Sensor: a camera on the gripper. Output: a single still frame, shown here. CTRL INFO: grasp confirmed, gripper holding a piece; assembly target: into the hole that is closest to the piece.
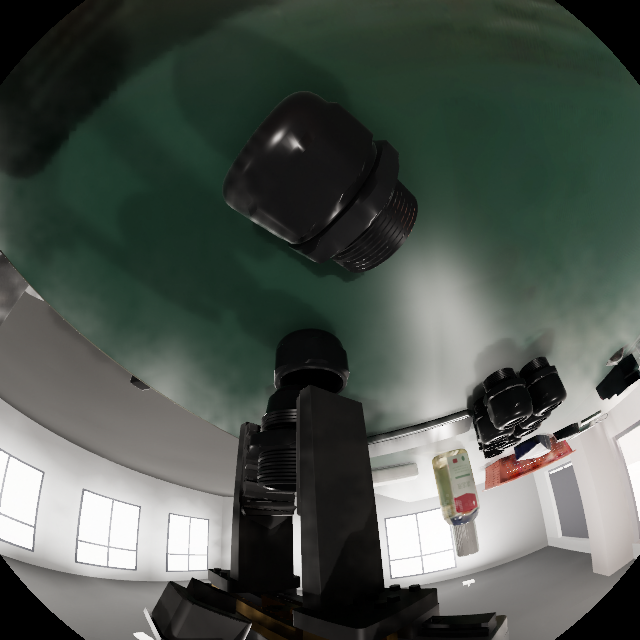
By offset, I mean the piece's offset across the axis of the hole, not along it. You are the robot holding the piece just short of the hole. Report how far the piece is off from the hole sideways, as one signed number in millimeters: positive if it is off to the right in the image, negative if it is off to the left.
-7 mm

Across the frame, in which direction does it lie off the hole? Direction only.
left

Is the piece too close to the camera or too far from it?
Too close

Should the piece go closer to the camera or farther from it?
Farther

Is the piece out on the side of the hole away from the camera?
No
